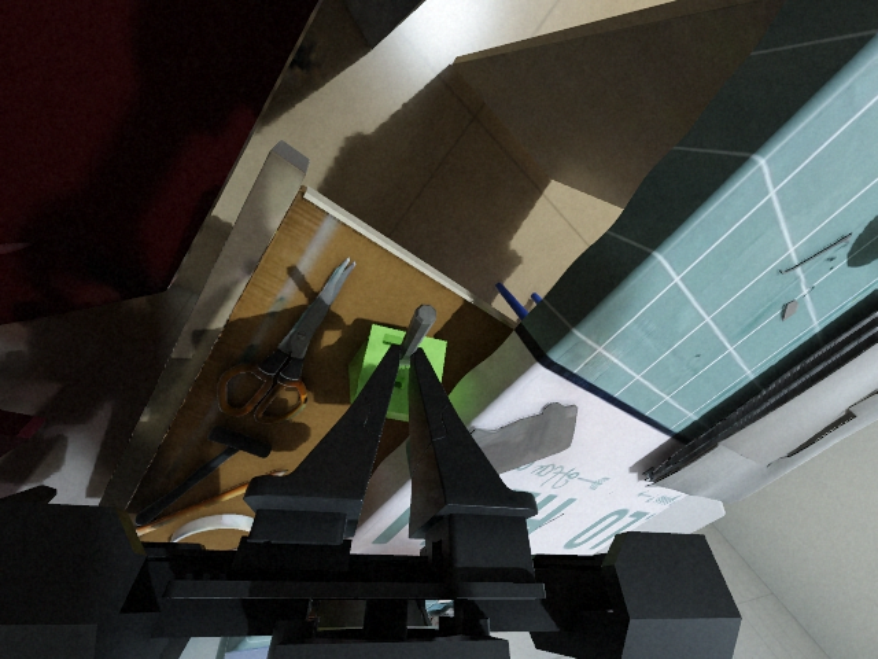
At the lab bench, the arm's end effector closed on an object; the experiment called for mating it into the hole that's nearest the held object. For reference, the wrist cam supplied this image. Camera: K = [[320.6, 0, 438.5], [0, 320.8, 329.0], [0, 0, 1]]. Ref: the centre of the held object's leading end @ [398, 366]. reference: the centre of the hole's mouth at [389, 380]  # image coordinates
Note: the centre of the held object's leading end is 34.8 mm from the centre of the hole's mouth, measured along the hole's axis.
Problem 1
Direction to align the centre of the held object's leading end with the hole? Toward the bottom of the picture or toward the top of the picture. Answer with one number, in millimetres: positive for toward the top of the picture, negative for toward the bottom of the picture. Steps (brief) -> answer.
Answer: Leading end at [398, 366], hole at [389, 380]
Gap along the axis ≈ 34.8 mm
Pushed straight in, it lands at [390, 379]
Its miss has a component of 0.8 px toward the top of the picture
Scale that way ≈ 1.5 px/mm
Offset = 0.8 / 1.5 = 0.5 mm
Answer: -0.5
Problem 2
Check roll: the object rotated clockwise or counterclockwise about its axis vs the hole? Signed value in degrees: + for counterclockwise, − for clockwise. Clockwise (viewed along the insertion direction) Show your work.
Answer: Across its leading end, its midline runs from [384, 365] to [411, 366]
Matched to the hole, that would run from [384, 363] to [411, 368]
So it's rolled about 10° counterclockwise
Answer: 10
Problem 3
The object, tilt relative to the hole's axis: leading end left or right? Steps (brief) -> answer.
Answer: Leading end at [398, 366]
50 mm back along its center line: [410, 344]
If it were straight, that would be at [416, 336]
The difference has a component of 6.3 px left
At about 2.34 px/mm, that's 6.3 / 2.34 = 2.7 mm
Its back end leans asin(2.7 / 50) = 3° that way, so its leading end points right
Answer: Right
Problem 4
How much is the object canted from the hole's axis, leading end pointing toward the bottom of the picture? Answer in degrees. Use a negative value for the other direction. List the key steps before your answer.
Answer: Leading end at [398, 366]
50 mm back along its center line: [410, 344]
If it were straight, that would be at [416, 336]
The difference has a component of 7.8 px toward the bottom of the picture
At about 2.24 px/mm, that's 7.8 / 2.24 = 3.5 mm
Its back end leans asin(3.5 / 50) = 4° that way, so its leading end points toward the top of the picture
Answer: -4
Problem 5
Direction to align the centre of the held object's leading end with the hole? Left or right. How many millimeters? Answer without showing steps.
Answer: Left, 0.1 mm
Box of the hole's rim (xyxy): [373, 371, 406, 389]
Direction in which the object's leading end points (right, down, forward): [-0.22, 0.29, 0.93]
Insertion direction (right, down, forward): [-0.27, 0.35, 0.90]
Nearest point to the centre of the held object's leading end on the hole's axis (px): [398, 367]
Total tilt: 5°
